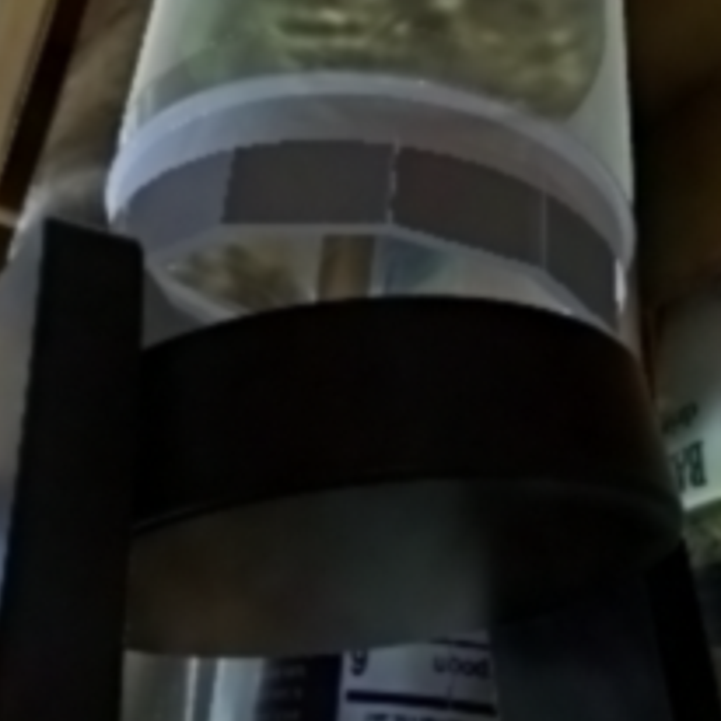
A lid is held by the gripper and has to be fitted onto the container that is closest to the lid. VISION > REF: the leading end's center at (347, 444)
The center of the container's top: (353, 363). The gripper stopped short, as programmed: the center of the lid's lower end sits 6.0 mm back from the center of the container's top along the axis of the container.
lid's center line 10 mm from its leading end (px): (361, 558)
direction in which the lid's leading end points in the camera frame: [-0.11, -0.85, 0.51]
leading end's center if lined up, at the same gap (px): (346, 428)
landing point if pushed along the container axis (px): (354, 380)

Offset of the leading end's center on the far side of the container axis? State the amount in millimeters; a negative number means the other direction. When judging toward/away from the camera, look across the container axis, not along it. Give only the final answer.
+3.6

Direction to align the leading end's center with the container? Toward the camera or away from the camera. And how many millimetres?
3.6 mm toward

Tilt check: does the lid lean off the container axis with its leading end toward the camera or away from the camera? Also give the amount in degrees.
3 degrees away

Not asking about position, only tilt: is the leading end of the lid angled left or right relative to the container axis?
left

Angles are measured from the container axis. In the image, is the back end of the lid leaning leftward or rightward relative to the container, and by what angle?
Rightward, 12°
